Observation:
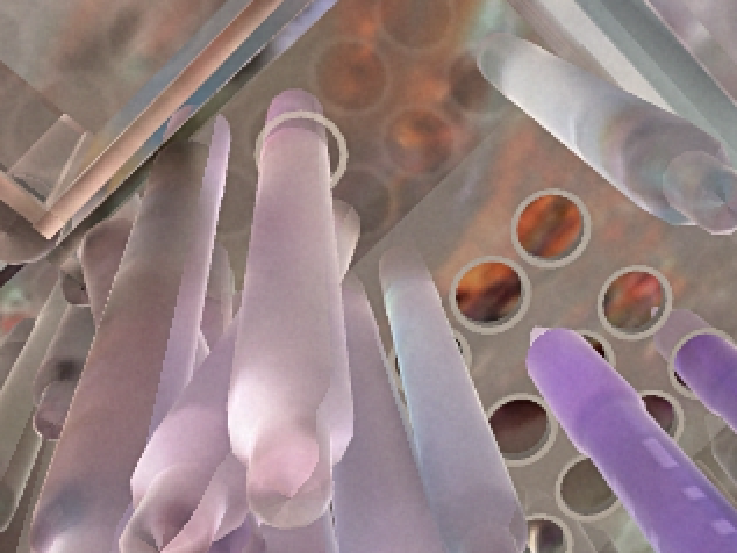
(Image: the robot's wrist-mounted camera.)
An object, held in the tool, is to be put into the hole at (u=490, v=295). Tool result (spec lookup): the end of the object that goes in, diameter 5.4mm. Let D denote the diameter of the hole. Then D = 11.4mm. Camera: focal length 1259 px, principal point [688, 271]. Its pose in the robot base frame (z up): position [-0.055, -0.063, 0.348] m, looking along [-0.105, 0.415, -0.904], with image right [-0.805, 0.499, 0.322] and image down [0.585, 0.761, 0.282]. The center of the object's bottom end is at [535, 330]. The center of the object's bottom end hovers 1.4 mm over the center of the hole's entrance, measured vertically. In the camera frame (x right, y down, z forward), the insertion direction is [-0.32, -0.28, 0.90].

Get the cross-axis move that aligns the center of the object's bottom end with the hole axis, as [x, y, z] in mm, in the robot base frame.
[2.5, -9.4, 0.0]
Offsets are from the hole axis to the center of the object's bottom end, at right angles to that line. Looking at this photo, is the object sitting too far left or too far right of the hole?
It's sitting too far right.
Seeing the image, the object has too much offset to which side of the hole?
The right
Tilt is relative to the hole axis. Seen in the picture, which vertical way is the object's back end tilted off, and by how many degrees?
Up, 2°
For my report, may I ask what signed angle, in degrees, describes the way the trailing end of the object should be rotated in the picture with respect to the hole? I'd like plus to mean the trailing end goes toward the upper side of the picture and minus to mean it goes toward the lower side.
-2°
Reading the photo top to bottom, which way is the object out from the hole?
Toward the bottom
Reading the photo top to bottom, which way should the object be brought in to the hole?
Toward the top
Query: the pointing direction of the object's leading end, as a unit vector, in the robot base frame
[0.03, 0.02, -1.00]
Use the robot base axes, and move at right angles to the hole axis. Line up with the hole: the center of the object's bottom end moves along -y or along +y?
-y
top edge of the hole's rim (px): [489, 261]
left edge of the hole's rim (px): [455, 298]
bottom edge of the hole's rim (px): [492, 327]
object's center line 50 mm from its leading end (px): [620, 437]
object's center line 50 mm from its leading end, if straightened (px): [615, 452]
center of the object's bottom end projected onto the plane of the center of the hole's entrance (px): [533, 328]
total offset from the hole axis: 10 mm
